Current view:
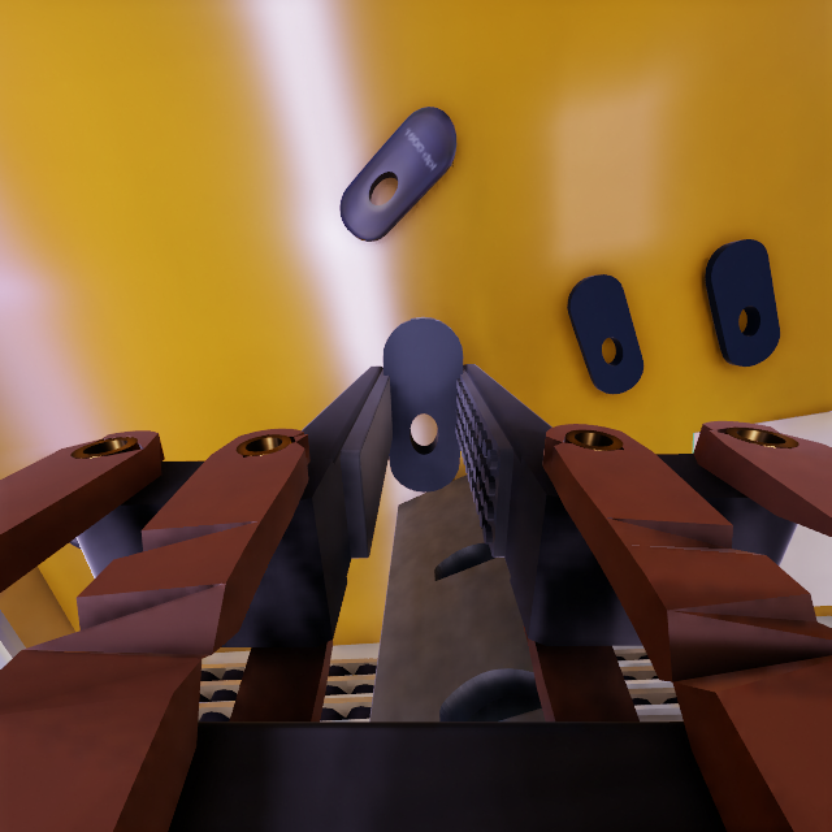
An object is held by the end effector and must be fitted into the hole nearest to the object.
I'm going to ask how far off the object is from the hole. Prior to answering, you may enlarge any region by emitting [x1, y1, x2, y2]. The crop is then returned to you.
[120, 230, 580, 690]
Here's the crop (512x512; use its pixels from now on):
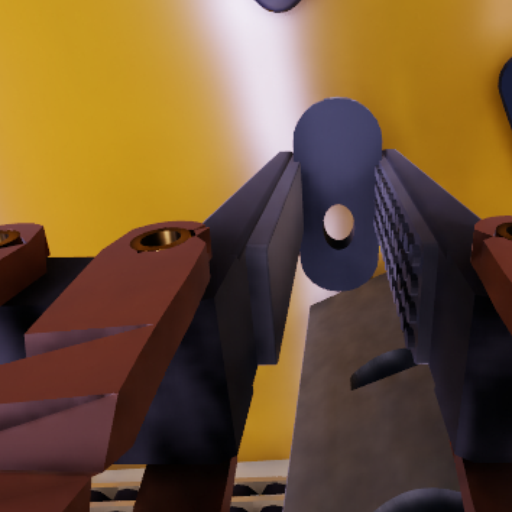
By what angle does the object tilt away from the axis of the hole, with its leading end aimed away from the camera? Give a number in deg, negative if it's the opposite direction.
10
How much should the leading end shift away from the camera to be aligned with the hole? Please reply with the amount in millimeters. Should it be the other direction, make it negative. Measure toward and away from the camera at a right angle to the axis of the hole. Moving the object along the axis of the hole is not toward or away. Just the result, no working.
2
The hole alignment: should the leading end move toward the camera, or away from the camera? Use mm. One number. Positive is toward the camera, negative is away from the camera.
-2
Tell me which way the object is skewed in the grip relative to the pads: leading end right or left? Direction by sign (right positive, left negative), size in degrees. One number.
0
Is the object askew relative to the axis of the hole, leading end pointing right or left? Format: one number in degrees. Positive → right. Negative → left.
-25
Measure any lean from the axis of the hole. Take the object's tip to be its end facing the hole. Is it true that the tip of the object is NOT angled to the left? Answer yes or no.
no
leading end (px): (339, 286)
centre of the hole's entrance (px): (386, 364)
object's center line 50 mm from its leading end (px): (337, 124)
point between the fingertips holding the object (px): (337, 187)
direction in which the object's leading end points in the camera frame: [0.02, 0.93, 0.36]
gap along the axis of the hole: 36 mm
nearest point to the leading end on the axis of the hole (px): (338, 283)
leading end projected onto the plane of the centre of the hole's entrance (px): (387, 368)
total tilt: 27°
